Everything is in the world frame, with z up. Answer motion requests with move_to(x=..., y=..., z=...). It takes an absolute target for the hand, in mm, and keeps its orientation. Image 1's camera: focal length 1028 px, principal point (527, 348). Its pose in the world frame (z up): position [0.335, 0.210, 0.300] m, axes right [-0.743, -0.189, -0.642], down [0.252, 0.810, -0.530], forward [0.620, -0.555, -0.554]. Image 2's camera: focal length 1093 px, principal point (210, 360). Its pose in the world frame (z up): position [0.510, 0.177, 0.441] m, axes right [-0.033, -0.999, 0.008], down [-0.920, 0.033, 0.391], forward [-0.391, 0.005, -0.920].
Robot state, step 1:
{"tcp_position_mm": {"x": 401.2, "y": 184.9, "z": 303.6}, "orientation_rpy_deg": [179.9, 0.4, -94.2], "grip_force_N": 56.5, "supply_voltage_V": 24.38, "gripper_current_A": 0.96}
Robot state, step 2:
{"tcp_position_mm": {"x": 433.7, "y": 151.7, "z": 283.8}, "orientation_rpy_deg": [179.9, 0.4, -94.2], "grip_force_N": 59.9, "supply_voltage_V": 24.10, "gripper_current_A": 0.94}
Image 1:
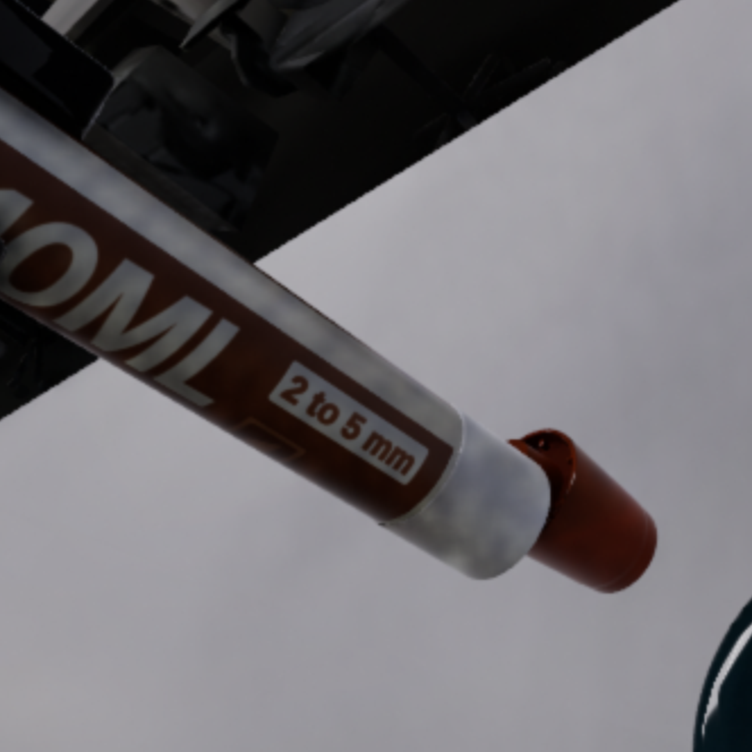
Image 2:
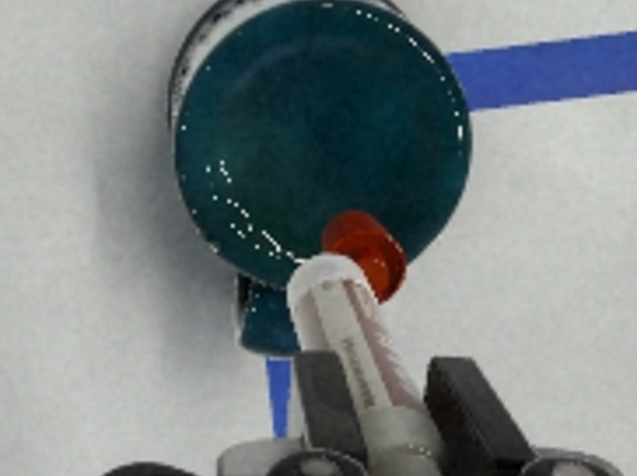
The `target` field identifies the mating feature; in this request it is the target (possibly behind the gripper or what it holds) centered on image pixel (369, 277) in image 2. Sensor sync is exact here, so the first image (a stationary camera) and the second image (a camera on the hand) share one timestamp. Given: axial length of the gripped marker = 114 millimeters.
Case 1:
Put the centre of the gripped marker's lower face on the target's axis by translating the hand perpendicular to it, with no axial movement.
move_to(x=436.6, y=142.6, z=283.8)
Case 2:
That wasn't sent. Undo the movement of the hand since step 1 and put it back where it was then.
move_to(x=401.2, y=184.9, z=303.6)
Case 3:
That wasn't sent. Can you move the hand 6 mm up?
move_to(x=433.7, y=151.7, z=289.8)
